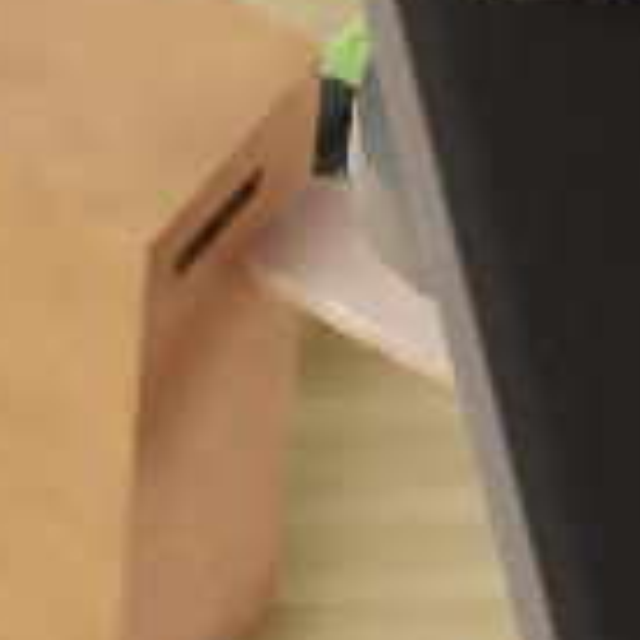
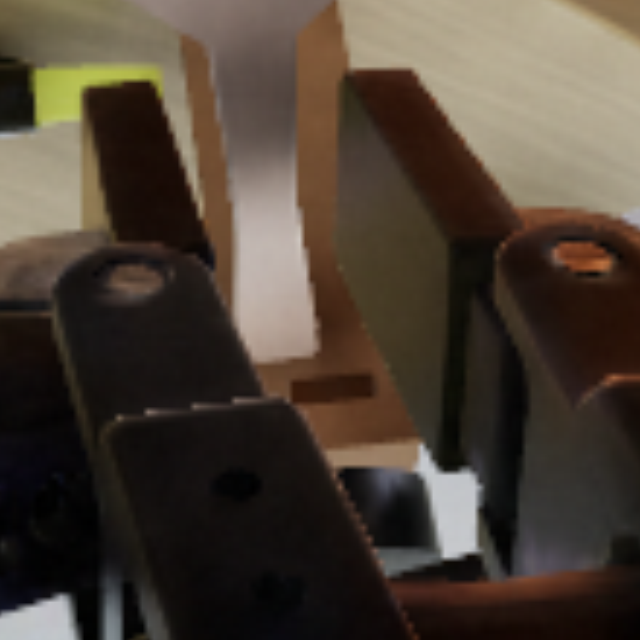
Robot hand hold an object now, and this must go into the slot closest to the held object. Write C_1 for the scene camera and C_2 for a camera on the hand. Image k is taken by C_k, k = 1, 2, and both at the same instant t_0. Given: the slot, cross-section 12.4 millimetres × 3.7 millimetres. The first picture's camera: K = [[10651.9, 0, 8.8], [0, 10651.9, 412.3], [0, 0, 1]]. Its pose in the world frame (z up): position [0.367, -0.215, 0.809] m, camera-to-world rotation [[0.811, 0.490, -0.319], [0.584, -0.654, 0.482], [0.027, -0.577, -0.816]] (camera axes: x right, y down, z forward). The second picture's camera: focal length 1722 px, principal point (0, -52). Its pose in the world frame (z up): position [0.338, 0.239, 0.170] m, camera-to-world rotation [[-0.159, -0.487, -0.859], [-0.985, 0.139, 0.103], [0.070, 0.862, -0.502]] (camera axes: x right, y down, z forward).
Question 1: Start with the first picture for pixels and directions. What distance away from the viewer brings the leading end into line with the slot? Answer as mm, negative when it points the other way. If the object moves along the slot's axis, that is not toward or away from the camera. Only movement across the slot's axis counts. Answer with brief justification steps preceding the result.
The first picture: leading end at (273, 217), slot at (219, 222)
The second picture: leading end at (276, 351), slot at (332, 389)
Let g be the gap along the axis, d the offset away from the first picture's camera, and s the offset downward in the first picture
s ≈ -2.6 mm
In the first picture it looks 3.7 mm out along the axis: 0.95 g + 0.31 d = 3.7
In the second picture it looks -7.8 mm across the axis (right is positive): -0.68 d + 0.73 s = -7.8
Solving: g = 1.1 mm, d = 8.7 mm
Answer: -8.7
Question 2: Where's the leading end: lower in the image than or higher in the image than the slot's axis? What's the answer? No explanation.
Higher
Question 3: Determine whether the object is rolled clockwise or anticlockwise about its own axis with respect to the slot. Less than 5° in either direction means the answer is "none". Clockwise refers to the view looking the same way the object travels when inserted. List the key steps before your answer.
Across its leading end, its midline runs from (236, 259) to (310, 175)
Matched to the slot, that would run from (236, 259) to (310, 175)
So it's rolled about 0°
Answer: none
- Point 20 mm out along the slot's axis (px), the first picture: (420, 340)
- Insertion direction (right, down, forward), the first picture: [-0.81, -0.49, 0.32]
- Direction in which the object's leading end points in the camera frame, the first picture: [-0.81, -0.49, 0.32]
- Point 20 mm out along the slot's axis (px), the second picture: (333, 348)
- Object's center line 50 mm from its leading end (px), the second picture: (266, 231)
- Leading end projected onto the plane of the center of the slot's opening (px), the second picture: (276, 353)
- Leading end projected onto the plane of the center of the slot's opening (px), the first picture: (263, 211)
